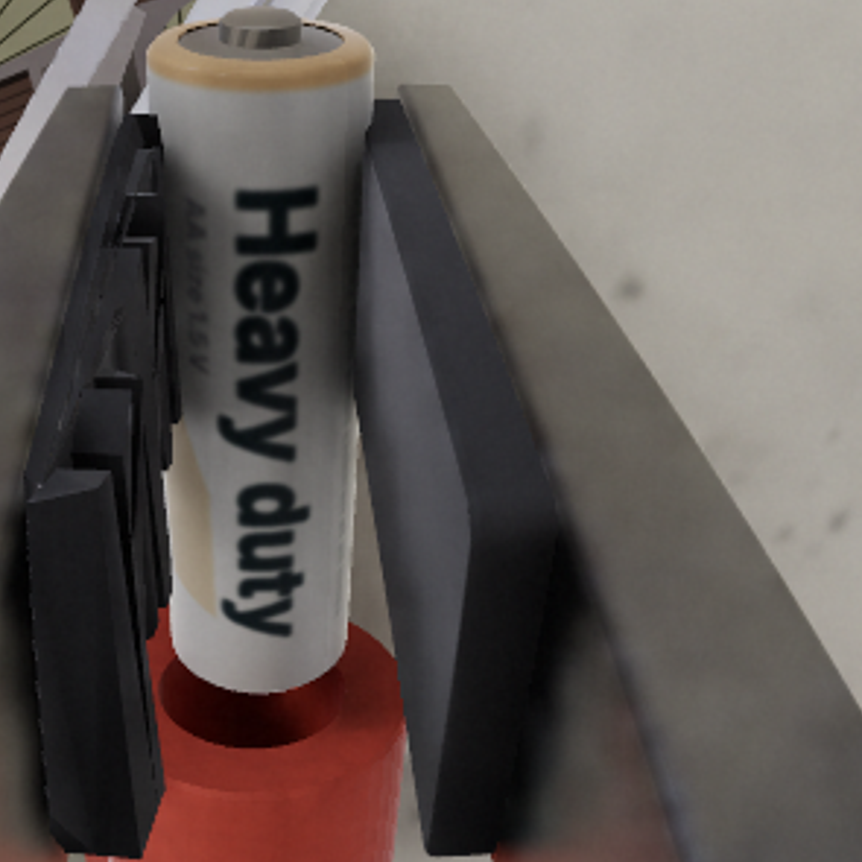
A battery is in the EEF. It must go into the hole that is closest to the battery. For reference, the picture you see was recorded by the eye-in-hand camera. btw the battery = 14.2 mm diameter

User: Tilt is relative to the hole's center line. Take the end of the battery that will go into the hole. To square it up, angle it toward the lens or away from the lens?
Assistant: Toward the lens
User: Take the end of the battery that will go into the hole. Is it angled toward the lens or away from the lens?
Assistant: Away from the lens
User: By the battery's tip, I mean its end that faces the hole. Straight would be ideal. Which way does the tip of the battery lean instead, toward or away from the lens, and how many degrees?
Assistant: Away from the lens, 5°
